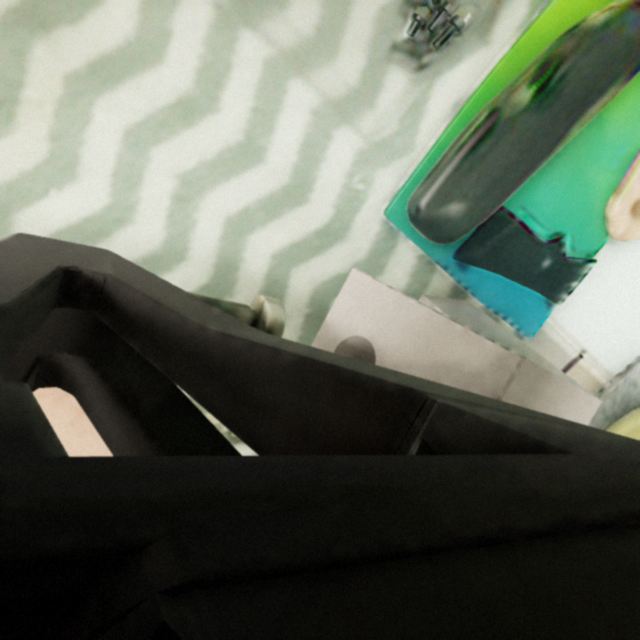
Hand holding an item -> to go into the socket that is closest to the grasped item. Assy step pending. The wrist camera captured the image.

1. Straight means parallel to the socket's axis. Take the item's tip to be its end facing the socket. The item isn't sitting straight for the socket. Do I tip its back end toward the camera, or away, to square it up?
Toward
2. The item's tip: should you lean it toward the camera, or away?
away
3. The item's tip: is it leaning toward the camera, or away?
toward
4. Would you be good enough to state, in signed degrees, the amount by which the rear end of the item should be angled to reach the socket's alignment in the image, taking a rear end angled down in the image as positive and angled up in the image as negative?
-7°
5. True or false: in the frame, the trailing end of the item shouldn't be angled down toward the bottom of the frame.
True
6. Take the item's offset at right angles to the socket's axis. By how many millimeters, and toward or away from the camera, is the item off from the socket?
0.8 mm away from the camera.
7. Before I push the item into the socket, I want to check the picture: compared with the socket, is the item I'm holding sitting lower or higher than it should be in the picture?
higher
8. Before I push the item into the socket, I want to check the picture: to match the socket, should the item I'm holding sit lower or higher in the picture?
lower
